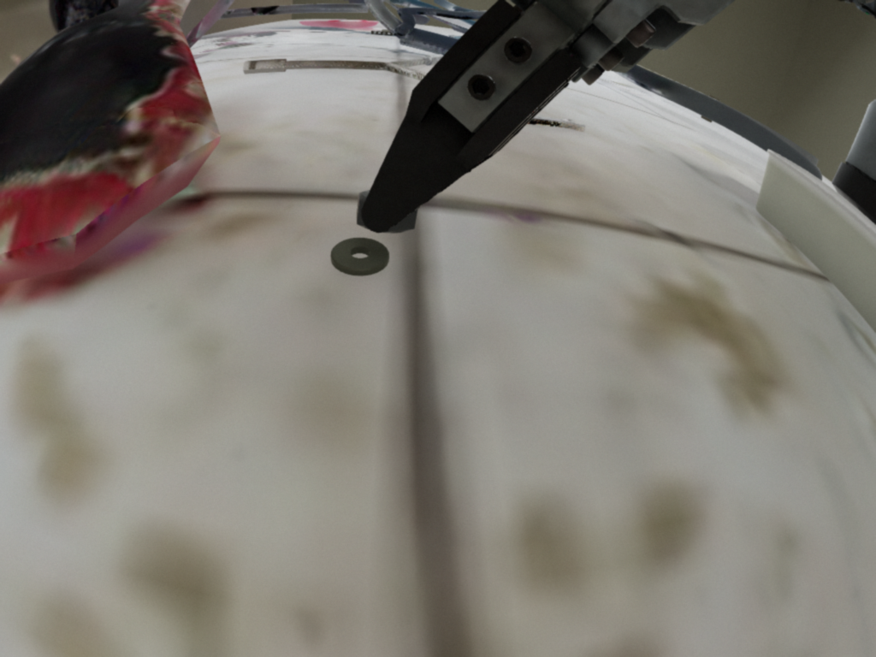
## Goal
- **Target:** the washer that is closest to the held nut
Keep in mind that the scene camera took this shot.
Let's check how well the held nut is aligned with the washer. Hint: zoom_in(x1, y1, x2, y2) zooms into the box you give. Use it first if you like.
zoom_in(300, 140, 460, 300)
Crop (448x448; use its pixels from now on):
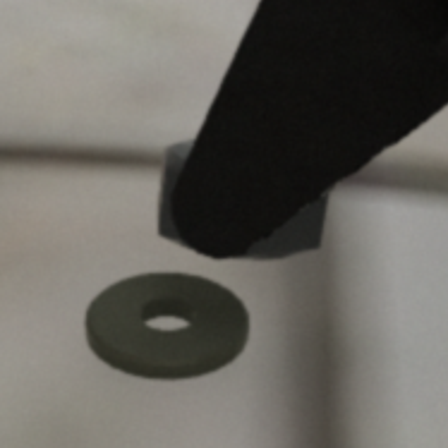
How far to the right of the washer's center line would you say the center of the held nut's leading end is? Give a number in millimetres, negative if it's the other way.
6
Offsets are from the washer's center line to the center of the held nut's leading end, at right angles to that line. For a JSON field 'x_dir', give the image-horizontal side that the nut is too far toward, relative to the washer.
right
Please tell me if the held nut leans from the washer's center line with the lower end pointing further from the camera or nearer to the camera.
nearer
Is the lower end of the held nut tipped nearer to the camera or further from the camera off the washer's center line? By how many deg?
nearer, 13°
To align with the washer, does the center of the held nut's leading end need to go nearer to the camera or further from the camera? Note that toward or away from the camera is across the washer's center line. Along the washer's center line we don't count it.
nearer
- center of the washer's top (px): (167, 313)
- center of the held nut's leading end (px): (235, 236)
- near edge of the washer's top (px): (163, 363)
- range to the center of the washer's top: 11.0 cm
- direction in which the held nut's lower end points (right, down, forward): [-0.17, 0.84, 0.51]
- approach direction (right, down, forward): [-0.14, 0.71, 0.69]
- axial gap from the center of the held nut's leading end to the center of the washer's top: 7 mm
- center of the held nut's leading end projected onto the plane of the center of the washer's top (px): (230, 296)
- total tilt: 13°
